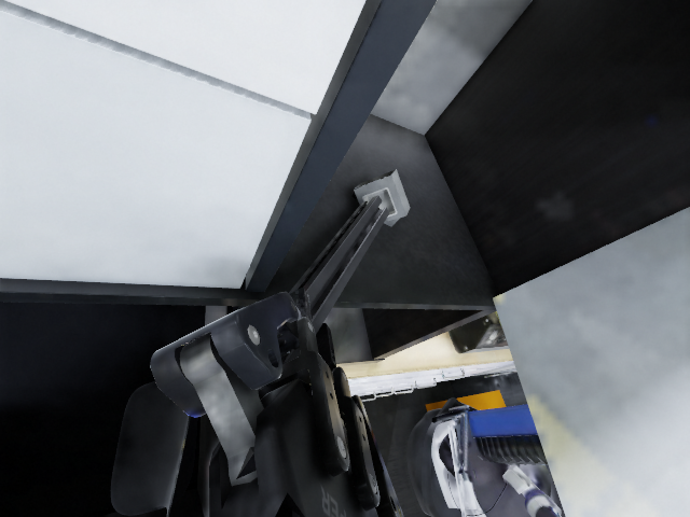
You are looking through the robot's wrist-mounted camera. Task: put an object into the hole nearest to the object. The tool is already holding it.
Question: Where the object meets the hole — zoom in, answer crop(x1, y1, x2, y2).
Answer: crop(320, 160, 430, 270)
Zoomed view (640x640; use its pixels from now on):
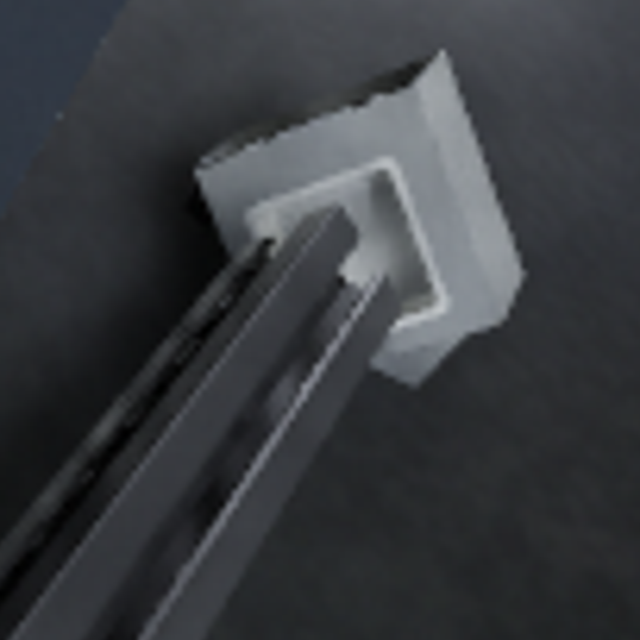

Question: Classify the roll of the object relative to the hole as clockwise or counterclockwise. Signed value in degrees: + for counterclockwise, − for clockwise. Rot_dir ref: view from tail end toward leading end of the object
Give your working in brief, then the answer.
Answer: Across its leading end, its midline runs from (284, 226) to (352, 334)
Matched to the hole, that would run from (292, 223) to (344, 337)
So it's rolled about 9° counterclockwise
Final answer: 9

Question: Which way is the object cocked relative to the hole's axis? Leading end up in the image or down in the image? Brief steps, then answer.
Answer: Leading end at (319, 281)
50 mm back along its center line: (226, 412)
If it were straight, that would be at (245, 374)
The difference has a component of 41.4 px down in the image
At about 5.54 px/mm, that's 41.4 / 5.54 = 7.5 mm
Its tail end leans asin(7.5 / 50) = 9° that way, so its leading end points up in the image
Final answer: Up

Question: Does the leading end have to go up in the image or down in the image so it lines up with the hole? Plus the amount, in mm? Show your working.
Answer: Leading end at (319, 281), hole at (346, 260)
Gap along the axis ≈ 14.4 mm
Pushed straight in, it lands at (337, 258)
Its miss has a component of 0.6 px up in the image
Scale that way ≈ 4.89 px/mm
Offset = 0.6 / 4.89 = 0.1 mm
Final answer: Down, 0.1 mm

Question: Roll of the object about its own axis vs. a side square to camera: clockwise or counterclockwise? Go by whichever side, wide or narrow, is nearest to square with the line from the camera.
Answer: Clockwise

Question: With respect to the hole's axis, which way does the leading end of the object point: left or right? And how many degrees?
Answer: Right, 4°
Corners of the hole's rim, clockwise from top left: (253, 215), (388, 165), (440, 305), (306, 348)
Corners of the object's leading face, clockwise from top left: (233, 253), (338, 198), (406, 310), (301, 358)
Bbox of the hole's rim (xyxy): [253, 165, 440, 348]
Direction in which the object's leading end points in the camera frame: [0.39, -0.57, 0.72]
